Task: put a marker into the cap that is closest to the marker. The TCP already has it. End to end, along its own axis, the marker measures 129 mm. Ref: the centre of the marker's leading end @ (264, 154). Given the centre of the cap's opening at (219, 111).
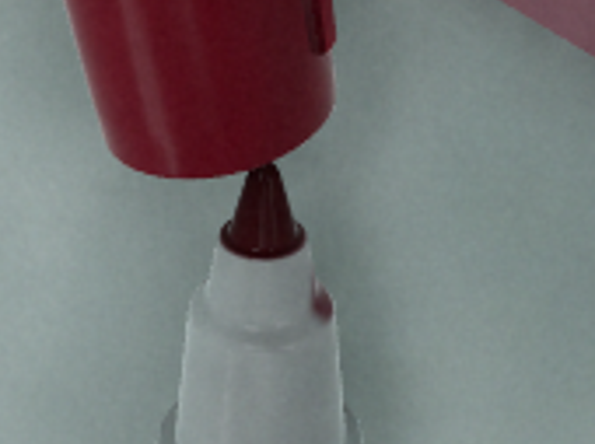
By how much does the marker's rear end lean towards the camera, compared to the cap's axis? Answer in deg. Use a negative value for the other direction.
+3
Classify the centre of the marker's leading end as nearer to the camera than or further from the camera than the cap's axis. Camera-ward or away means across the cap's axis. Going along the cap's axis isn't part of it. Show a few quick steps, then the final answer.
Leading end at (264, 154), cap at (219, 111)
Gap along the axis ≈ 1.9 mm
Pushed straight in, it lands at (259, 130)
Its miss has a component of 27.1 px nearer to the camera
Scale that way ≈ 8.23 px/mm
Offset = 27.1 / 8.23 = 3.3 mm
Answer: nearer
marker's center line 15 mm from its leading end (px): (261, 337)
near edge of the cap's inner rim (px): (230, 169)
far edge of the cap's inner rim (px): (210, 60)
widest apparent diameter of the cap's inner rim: 209 px
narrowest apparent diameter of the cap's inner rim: 109 px
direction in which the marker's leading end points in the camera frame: [0.01, -0.75, -0.66]
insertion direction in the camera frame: [-0.17, -0.69, -0.70]
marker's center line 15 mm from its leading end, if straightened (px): (297, 325)
